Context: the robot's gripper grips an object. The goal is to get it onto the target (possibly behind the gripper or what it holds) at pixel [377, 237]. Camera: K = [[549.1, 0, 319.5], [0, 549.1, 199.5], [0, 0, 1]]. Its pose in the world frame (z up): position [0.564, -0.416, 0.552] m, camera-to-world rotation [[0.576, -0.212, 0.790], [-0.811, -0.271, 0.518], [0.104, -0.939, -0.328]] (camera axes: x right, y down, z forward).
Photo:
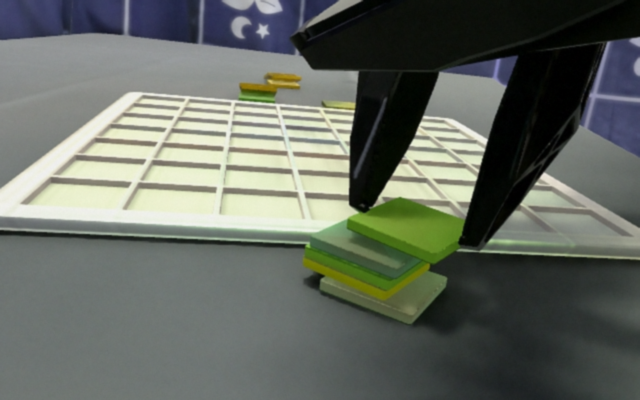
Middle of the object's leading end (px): (413, 232)
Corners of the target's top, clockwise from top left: (308, 235), (360, 212), (442, 239), (397, 269)
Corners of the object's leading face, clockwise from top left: (344, 228), (398, 206), (480, 236), (433, 265)
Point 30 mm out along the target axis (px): (393, 129)
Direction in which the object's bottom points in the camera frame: [-0.10, 0.93, 0.36]
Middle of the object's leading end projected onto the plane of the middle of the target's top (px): (411, 242)
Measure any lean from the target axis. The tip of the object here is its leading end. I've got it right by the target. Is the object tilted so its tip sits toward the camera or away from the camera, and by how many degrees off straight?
Tip away from the camera, 2°
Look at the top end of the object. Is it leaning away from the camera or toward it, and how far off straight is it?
Toward the camera, 2 degrees
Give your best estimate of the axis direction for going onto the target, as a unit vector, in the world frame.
[0.00, 0.00, -1.00]
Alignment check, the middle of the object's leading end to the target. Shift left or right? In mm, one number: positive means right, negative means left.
-9.5
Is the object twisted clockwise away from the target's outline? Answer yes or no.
Yes
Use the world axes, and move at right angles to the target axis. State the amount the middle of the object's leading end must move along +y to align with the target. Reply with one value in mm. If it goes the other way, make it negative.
8.5
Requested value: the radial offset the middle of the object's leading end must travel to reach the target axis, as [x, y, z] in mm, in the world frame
[-4.4, 8.5, 0.0]
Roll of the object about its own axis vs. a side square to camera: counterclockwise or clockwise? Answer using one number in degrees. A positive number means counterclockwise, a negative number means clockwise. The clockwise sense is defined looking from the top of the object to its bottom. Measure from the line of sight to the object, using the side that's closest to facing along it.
-27
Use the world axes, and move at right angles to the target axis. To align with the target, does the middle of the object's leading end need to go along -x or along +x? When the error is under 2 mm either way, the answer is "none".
-x
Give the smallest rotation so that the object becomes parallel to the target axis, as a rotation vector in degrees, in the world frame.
[-1, 1, 0]
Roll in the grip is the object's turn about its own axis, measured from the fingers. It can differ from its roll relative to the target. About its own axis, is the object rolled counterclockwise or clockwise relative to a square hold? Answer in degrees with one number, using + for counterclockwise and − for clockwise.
-6
